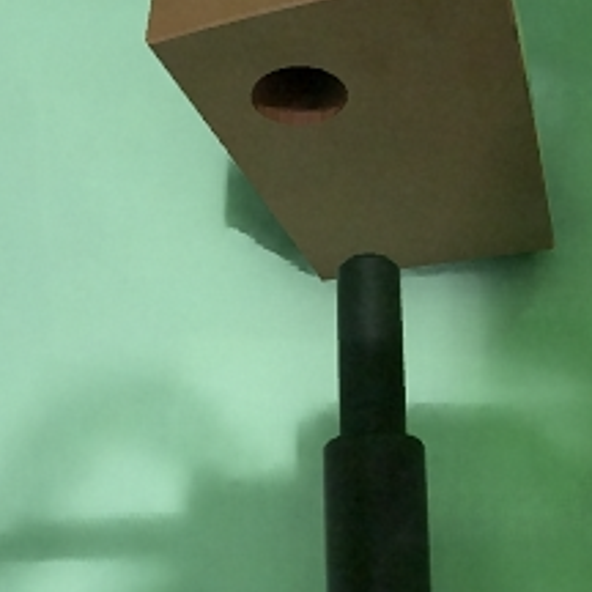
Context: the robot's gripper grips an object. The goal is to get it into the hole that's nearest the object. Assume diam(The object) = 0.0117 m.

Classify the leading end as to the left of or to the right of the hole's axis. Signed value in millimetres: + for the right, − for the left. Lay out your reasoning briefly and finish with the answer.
Leading end at (368, 265), hole at (299, 97)
Gap along the axis ≈ 24.9 mm
Pushed straight in, it lands at (362, 105)
Its miss has a component of 63.4 px to the right
Scale that way ≈ 7.51 px/mm
Offset = 63.4 / 7.51 = 8.4 mm
=> 8.4
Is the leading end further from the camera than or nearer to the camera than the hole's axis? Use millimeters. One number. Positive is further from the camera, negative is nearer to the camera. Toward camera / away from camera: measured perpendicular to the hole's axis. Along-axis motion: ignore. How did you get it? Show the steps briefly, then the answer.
Leading end at (368, 265), hole at (299, 97)
Gap along the axis ≈ 24.9 mm
Pushed straight in, it lands at (362, 105)
Its miss has a component of 9.8 px further from the camera
Scale that way ≈ 4.53 px/mm
Offset = 9.8 / 4.53 = 2.2 mm
=> 2.2
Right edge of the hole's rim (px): (348, 96)
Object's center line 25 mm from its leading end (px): (374, 464)
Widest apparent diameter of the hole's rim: 97 px
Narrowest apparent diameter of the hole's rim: 59 px
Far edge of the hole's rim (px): (300, 125)
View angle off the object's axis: 63°
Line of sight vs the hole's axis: 51°
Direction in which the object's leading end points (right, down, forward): [-0.04, -0.97, 0.22]
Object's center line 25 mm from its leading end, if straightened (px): (375, 463)
